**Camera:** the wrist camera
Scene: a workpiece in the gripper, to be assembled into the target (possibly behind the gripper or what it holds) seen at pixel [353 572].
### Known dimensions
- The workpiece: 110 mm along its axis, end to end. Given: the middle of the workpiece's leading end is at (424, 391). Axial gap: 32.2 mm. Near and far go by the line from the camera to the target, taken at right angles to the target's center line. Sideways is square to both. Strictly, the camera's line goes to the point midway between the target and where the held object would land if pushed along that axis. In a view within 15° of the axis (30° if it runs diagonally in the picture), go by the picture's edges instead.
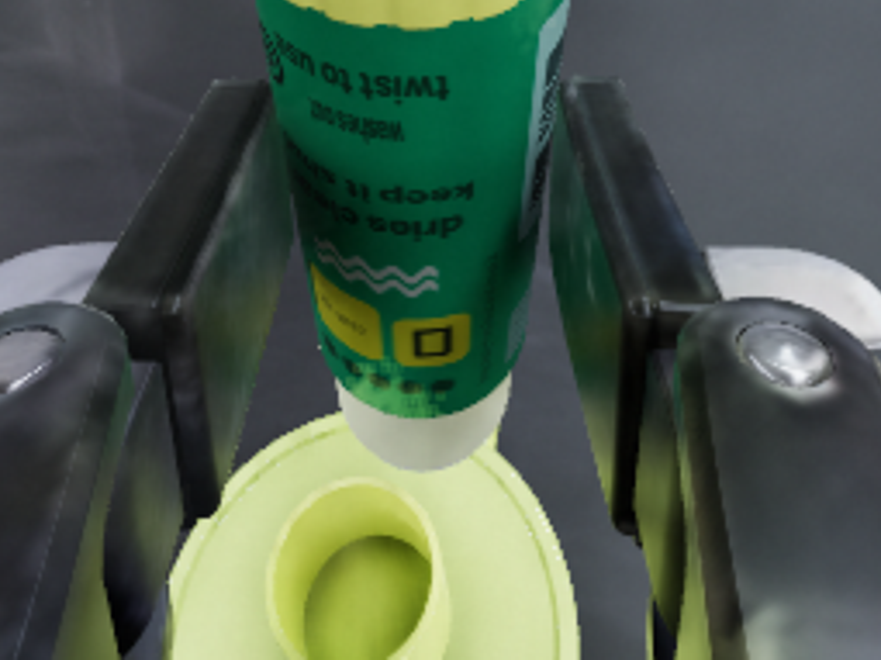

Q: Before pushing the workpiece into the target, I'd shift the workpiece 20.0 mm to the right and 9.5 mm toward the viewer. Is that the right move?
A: Not yet. That move goes the wrong way. Tilt the workpiece's top 4° to the left, pivoting on its leading end. Shift the workpiece 20.0 mm to the left and 9.5 mm toward the viewer. Then push it straight in.

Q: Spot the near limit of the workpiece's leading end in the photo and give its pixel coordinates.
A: (453, 468)

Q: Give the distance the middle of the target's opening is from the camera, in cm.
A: 17.8 cm

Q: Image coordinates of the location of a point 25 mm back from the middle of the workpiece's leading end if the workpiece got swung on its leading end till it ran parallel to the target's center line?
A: (408, 313)

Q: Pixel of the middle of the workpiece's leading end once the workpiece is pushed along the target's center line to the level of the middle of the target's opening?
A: (439, 468)
